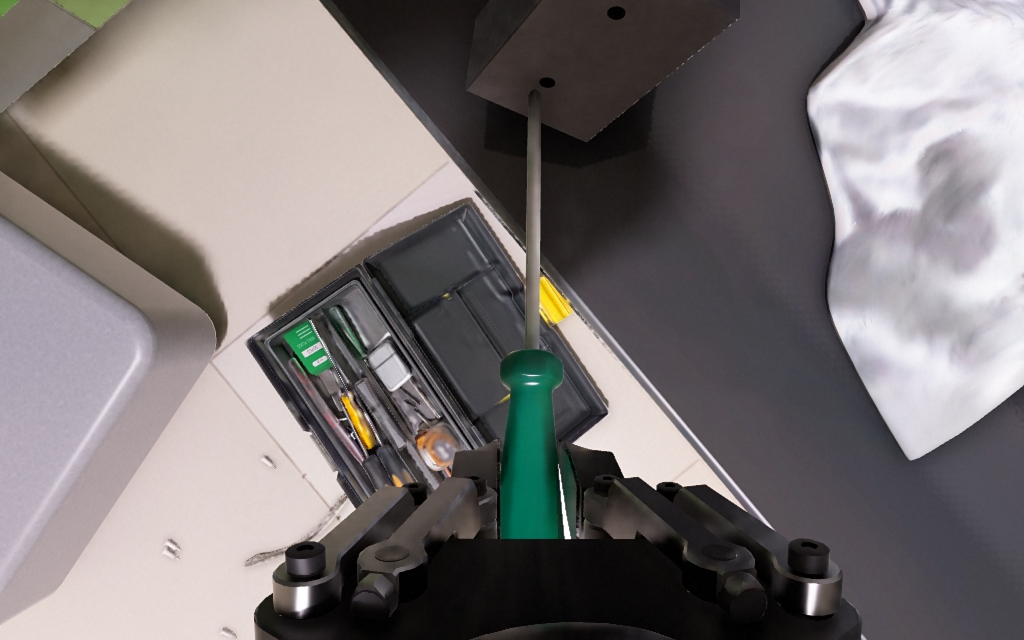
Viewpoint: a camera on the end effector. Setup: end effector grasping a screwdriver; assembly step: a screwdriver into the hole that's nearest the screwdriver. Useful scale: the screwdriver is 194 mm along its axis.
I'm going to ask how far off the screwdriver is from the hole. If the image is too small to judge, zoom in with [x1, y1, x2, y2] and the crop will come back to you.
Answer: [490, 60, 600, 170]
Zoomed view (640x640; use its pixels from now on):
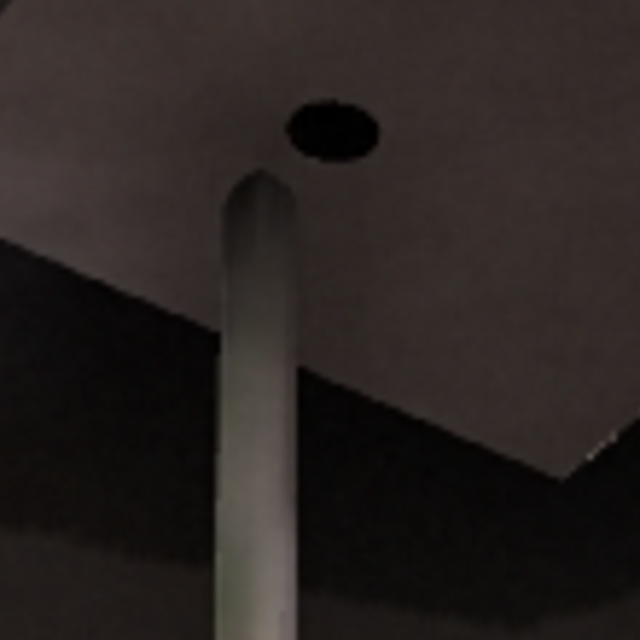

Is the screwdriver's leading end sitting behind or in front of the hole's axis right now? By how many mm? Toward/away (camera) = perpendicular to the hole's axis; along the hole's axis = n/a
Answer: 2.1 mm behind

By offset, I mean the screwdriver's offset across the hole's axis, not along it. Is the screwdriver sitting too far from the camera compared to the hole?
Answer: Yes

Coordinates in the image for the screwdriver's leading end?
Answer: (260, 185)

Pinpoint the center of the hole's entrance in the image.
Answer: (333, 131)

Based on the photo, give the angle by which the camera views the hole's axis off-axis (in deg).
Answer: 51.7

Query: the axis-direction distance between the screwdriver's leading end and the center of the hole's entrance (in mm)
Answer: 2.9

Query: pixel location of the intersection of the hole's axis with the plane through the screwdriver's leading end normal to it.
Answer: (329, 170)

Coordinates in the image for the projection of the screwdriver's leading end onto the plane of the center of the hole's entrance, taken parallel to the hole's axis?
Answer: (264, 147)

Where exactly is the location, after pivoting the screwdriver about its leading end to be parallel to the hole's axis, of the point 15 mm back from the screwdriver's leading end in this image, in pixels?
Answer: (237, 392)

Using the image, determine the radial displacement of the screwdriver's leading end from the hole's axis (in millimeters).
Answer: 4.6
